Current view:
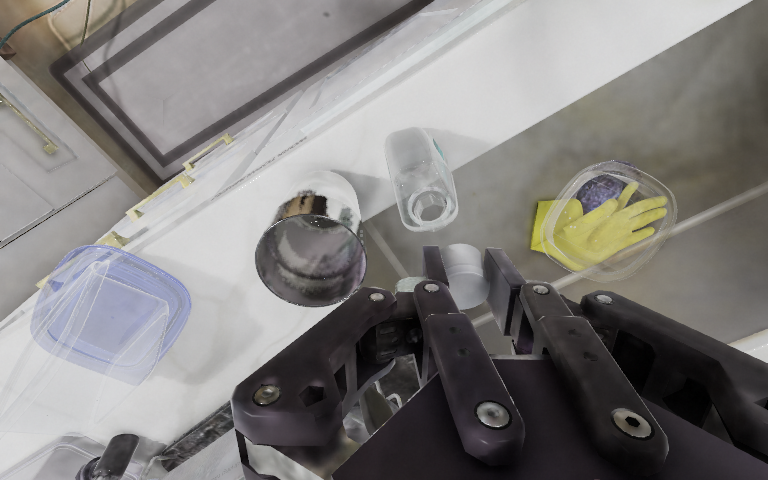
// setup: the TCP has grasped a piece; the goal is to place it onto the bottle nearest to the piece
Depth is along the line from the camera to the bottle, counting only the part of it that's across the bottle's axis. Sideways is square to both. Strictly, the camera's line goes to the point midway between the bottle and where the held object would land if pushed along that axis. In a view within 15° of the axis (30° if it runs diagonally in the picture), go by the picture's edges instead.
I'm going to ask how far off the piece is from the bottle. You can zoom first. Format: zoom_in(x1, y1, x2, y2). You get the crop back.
zoom_in(370, 180, 530, 340)
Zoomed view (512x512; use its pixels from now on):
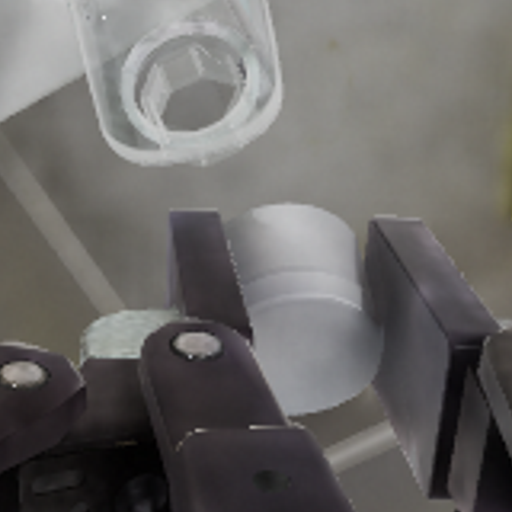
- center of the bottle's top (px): (203, 119)
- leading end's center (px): (278, 263)
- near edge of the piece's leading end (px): (254, 207)
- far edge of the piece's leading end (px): (301, 315)
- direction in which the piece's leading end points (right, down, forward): [0.02, -0.63, 0.77]
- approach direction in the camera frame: [-0.06, -0.50, 0.86]
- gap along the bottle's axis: 33 mm
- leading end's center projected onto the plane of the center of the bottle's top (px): (233, 156)
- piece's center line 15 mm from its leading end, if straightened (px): (304, 325)
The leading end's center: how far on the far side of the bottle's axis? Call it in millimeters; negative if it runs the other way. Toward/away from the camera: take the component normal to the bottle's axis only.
9
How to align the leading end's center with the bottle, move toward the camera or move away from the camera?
toward
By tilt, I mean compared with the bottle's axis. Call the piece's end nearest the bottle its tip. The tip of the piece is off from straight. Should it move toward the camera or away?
away
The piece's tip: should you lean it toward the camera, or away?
away
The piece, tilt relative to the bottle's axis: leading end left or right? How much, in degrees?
right, 8°
